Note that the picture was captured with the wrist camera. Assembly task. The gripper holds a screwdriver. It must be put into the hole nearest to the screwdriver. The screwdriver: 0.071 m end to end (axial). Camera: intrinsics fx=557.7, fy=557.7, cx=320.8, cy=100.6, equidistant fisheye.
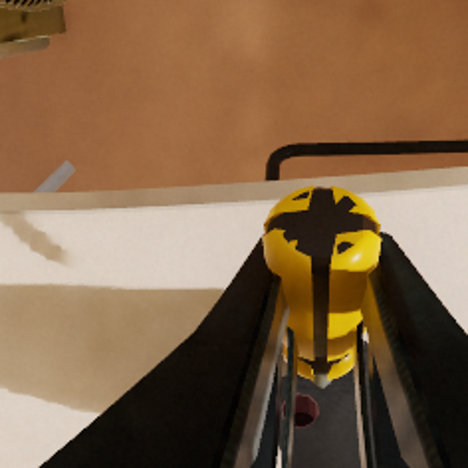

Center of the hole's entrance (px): (299, 410)
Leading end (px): (321, 382)
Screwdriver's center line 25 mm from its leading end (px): (321, 345)
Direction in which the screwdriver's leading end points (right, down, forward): [0.00, 0.73, 0.68]
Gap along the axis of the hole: 0.74 cm
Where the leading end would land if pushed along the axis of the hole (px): (321, 391)
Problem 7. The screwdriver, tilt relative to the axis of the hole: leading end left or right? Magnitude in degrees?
1° right
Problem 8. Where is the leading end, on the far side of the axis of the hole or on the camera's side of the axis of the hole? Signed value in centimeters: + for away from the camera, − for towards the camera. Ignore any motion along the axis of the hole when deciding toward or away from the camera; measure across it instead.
0.52
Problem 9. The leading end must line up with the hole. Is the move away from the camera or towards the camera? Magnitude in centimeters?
0.52 cm towards
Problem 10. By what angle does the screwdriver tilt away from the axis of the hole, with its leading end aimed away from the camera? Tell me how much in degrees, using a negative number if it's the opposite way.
2
